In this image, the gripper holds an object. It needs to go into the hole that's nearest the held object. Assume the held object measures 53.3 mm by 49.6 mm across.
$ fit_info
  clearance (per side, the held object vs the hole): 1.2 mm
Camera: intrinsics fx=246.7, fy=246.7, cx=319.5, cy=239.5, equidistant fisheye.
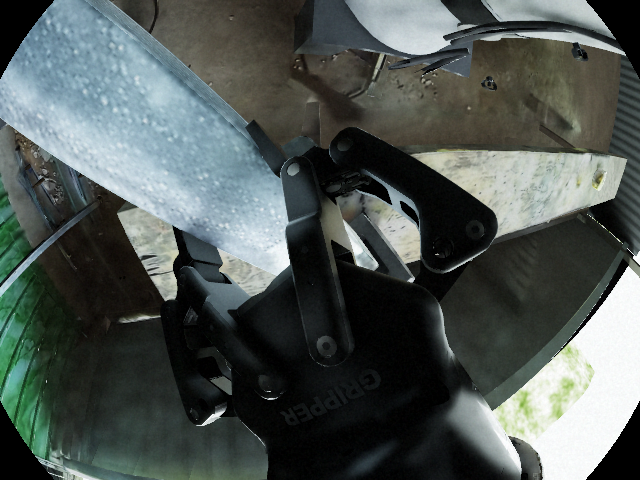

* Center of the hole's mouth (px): [355, 268]
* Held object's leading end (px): [343, 263]
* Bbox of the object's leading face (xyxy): [312, 229, 379, 300]
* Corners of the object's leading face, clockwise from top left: [312, 261], [352, 229], [379, 266], [333, 300]
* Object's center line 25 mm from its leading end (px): [331, 254]
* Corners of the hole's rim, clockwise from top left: [323, 265], [362, 233], [390, 271], [347, 303]
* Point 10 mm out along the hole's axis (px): [351, 266]
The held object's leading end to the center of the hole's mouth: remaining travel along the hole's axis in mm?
Hard to tell at this size: probably 13 to 40 mm. A closer look would settle it.
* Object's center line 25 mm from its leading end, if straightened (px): [331, 259]
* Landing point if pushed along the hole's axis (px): [354, 267]
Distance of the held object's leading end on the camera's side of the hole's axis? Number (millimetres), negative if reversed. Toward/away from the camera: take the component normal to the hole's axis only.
-0.9
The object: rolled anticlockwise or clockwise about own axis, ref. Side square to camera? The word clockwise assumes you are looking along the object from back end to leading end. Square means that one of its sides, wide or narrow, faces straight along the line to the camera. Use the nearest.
Clockwise
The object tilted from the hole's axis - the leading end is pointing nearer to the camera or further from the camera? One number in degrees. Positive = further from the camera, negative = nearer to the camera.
-4
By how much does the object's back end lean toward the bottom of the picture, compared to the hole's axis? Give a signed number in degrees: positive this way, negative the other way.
-8
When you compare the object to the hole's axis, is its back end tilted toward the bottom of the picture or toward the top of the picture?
Up
